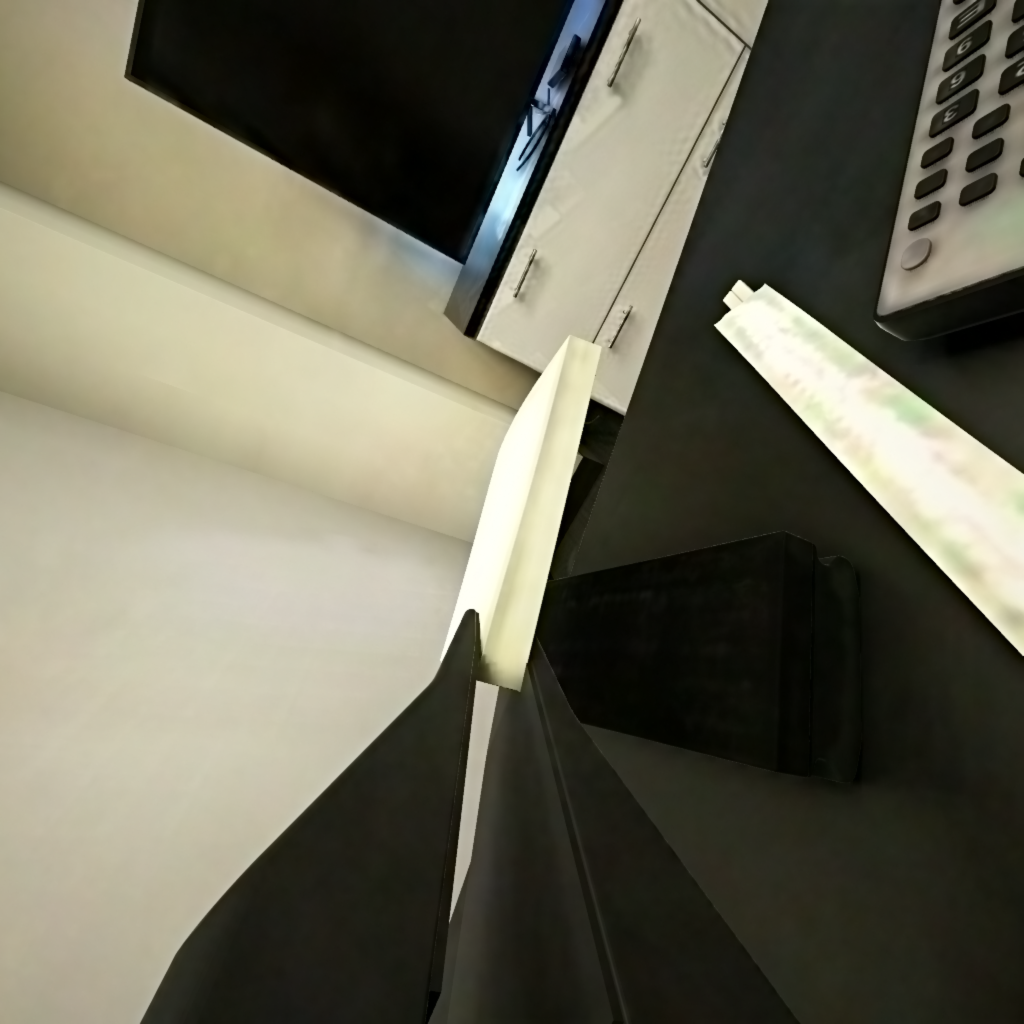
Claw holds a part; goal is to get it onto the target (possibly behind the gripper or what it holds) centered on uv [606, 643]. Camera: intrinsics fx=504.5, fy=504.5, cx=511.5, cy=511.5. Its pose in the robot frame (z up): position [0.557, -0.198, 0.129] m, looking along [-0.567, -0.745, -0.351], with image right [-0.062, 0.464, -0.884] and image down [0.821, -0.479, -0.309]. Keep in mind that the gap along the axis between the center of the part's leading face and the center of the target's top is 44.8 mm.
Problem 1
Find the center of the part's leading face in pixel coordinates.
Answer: (522, 536)

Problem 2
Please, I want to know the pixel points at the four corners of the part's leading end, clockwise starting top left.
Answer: (604, 347), (522, 693), (465, 667), (522, 459)

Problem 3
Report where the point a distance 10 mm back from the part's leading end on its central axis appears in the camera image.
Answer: (488, 526)

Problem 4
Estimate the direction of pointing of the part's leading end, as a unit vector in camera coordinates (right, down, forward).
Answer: [0.94, 0.30, 0.15]

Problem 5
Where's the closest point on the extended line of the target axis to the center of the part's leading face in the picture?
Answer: (483, 610)

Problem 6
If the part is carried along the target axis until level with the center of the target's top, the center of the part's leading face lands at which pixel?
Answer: (648, 578)

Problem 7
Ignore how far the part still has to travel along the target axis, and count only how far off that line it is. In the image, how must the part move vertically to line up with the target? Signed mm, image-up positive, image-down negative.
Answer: -23.6 mm

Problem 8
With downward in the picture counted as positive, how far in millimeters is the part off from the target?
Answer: -23.6 mm

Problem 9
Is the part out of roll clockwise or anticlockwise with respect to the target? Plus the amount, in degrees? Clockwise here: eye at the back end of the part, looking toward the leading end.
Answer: clockwise, 3 degrees

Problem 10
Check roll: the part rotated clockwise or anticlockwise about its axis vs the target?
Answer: clockwise

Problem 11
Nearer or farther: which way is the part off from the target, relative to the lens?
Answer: Nearer

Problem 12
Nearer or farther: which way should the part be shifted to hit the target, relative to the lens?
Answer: Farther

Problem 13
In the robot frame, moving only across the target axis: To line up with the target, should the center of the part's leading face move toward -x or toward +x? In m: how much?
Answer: +x, 0.0141 m

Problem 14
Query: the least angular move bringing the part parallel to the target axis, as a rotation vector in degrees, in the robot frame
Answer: [-11, 6, 0]

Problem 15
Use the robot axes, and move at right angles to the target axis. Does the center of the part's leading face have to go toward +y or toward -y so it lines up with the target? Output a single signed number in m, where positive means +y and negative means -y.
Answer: -0.0228

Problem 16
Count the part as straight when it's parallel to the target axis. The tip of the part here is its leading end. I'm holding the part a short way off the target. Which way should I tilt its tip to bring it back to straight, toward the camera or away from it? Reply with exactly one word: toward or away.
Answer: away

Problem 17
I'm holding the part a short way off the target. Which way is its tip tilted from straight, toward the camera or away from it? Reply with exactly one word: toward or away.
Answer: toward

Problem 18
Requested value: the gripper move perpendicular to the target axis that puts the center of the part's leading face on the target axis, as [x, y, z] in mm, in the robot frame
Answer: [14.1, -22.8, 0.0]

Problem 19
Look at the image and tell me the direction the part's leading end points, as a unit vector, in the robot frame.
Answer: [0.11, 0.18, -0.98]

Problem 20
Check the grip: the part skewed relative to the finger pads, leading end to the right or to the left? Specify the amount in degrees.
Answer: right, 90 degrees

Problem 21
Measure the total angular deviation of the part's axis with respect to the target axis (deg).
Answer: 12 degrees
